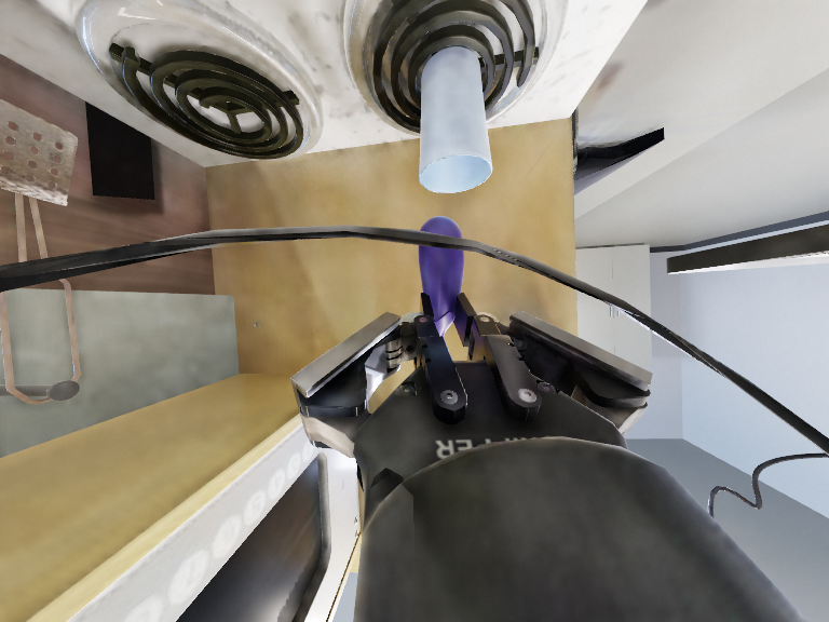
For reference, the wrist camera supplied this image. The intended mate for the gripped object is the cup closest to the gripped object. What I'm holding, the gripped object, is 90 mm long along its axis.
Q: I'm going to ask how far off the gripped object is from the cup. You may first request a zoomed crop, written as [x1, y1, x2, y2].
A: [300, 130, 550, 380]
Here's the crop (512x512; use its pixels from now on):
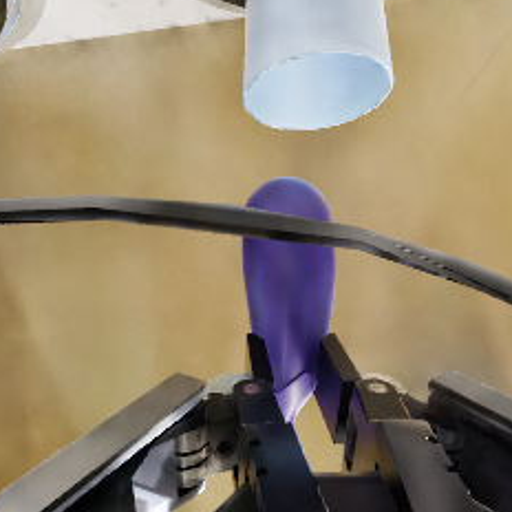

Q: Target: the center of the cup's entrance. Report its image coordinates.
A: (316, 96)

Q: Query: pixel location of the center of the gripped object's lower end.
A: (283, 177)

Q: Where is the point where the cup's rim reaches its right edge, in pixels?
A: (389, 86)

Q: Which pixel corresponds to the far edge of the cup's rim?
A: (315, 128)

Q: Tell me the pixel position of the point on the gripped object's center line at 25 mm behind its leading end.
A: (286, 254)

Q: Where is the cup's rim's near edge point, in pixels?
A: (317, 54)

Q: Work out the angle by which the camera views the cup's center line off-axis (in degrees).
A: 63

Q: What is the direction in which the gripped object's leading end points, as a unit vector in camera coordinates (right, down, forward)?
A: [-0.06, -0.99, -0.13]

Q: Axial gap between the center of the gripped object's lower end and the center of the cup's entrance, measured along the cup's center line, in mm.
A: 25.8 mm

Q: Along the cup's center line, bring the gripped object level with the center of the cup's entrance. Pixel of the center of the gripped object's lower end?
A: (279, 99)

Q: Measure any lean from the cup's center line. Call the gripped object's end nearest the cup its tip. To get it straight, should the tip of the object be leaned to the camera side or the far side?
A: Lean it 6° to the far side.

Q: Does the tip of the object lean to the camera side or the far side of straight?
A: It leans to the camera side, by 6°.
